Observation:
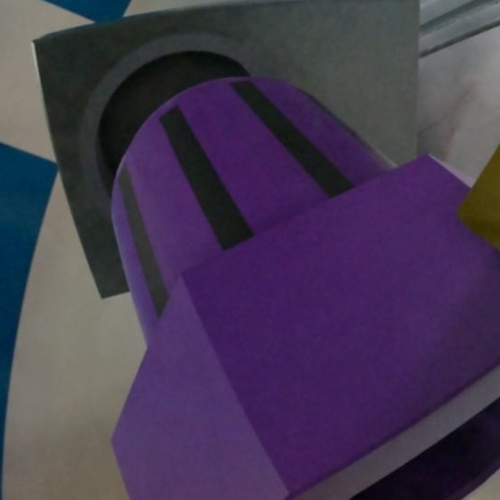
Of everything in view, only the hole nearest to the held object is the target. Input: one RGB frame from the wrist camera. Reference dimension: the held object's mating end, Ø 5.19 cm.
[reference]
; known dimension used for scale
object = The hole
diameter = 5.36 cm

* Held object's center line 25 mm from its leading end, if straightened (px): (252, 229)

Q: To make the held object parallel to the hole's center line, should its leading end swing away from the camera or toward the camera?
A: Away
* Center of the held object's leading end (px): (224, 177)
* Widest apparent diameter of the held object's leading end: 213 px
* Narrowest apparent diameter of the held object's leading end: 172 px
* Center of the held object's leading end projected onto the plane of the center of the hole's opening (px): (204, 138)

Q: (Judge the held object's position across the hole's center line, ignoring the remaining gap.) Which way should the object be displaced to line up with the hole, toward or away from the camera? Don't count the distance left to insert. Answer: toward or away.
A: away

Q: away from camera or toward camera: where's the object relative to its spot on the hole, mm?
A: toward camera, 0.9 mm
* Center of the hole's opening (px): (190, 148)

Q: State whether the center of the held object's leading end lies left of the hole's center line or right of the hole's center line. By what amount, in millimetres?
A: 4.4 mm right
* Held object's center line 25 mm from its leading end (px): (268, 247)
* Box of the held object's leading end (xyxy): [118, 74, 319, 262]
